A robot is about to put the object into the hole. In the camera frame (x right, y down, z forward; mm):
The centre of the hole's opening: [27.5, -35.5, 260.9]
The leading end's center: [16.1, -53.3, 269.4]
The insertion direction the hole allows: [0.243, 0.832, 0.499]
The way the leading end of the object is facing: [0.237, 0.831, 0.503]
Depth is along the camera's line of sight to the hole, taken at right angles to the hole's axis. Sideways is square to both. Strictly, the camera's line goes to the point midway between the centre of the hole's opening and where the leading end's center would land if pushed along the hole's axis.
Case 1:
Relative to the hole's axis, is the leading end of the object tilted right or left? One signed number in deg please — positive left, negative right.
0.4

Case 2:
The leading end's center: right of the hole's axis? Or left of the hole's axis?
Left

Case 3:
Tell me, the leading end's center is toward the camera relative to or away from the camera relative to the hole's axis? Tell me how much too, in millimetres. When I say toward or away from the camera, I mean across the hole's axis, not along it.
16.6 mm away
